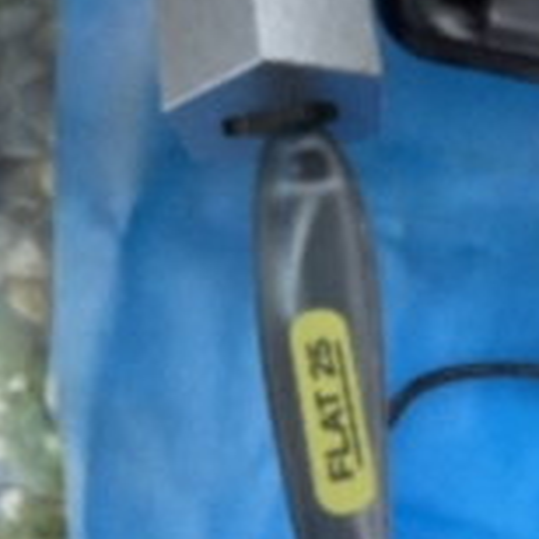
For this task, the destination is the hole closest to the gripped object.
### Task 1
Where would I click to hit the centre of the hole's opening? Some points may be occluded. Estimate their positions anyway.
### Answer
[279, 120]

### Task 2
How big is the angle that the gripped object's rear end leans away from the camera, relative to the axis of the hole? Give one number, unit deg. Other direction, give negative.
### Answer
-5.4

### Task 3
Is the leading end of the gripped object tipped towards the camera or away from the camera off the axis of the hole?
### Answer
away

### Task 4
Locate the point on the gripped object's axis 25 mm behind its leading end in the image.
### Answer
[309, 241]

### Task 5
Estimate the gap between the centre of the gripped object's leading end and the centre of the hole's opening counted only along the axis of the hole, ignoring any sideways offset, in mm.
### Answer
1

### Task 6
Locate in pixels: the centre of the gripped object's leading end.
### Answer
[295, 121]

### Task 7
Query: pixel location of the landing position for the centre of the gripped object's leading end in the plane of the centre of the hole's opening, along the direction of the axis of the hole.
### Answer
[294, 118]

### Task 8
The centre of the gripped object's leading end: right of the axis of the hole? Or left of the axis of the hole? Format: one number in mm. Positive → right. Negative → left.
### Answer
3

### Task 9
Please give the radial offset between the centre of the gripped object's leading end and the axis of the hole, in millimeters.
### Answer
3
